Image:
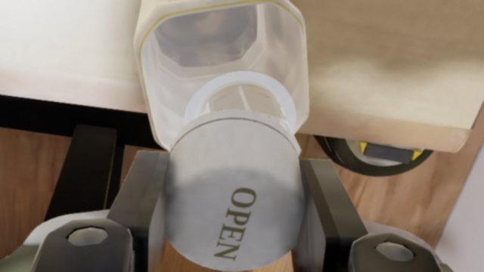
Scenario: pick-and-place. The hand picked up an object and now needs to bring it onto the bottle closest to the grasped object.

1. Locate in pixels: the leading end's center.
x=233, y=164
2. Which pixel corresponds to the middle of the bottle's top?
x=251, y=156
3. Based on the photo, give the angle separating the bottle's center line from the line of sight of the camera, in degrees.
31
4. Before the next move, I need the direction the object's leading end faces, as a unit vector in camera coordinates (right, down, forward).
[-0.02, -0.55, 0.84]
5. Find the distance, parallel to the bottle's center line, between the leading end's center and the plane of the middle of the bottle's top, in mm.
8 mm
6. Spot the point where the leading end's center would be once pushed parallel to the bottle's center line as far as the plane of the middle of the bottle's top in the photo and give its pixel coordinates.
x=229, y=149
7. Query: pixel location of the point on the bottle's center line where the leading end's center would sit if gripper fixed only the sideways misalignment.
x=256, y=171
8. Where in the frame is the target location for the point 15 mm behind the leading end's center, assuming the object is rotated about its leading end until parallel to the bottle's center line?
x=242, y=199
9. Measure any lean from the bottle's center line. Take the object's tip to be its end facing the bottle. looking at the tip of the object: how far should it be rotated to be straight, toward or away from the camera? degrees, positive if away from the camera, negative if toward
+4°
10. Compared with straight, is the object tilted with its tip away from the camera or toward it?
It's tilted with its tip toward the camera.
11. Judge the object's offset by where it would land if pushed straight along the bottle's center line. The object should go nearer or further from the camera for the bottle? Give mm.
Further, 4 mm.
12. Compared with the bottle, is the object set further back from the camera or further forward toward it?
Further forward
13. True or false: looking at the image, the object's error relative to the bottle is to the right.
False
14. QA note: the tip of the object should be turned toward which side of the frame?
Left
